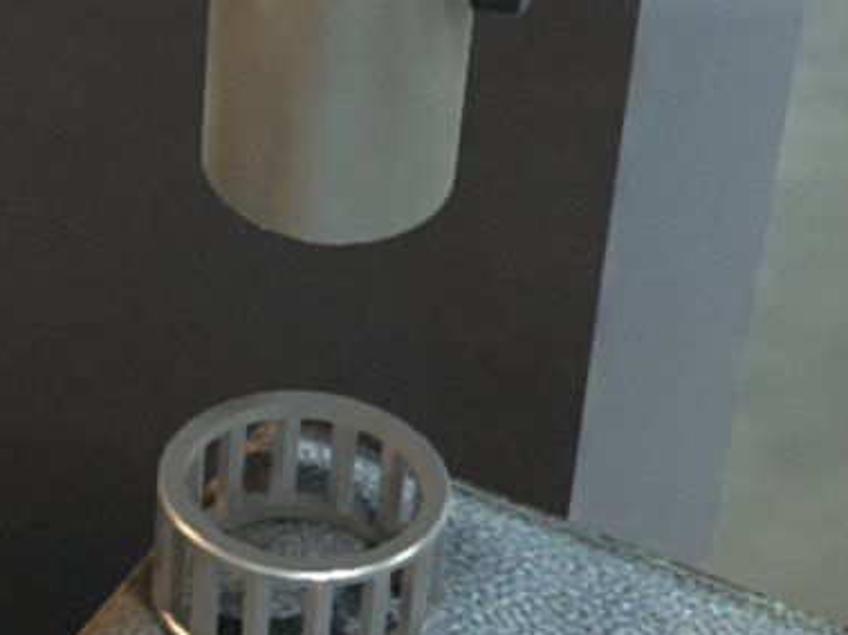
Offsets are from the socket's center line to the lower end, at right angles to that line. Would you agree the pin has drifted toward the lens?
Yes

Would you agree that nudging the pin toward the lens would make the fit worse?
Yes

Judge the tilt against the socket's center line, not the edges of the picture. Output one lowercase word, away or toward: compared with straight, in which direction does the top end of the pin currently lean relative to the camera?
toward

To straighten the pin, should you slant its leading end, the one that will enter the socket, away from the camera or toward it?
toward
